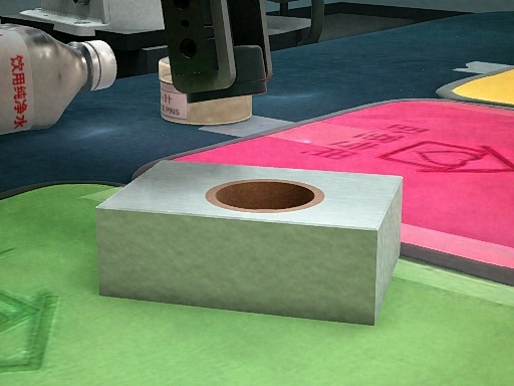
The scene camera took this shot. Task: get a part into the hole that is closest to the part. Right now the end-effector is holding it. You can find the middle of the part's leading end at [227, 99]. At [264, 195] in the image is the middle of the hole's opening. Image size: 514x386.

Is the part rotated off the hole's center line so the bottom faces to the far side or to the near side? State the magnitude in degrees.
Near side, 12°
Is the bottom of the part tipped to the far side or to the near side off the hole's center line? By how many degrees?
Near side, 12°
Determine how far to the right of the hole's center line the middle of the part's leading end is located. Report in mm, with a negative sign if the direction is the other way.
-13
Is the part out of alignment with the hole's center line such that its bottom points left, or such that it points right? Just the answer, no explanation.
Right
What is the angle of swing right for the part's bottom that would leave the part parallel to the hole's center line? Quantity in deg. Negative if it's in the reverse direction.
-7
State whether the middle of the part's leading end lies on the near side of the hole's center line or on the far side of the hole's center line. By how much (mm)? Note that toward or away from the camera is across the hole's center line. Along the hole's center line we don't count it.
Far side, 19 mm
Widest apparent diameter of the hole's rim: 99 px
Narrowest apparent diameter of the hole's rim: 28 px
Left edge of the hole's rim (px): [214, 195]
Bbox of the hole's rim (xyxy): [215, 181, 314, 210]
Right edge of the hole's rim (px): [315, 194]
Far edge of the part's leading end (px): [228, 99]
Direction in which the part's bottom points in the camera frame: [0.12, 0.99, 0.08]
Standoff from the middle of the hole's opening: 30 mm
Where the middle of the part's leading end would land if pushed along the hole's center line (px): [227, 180]
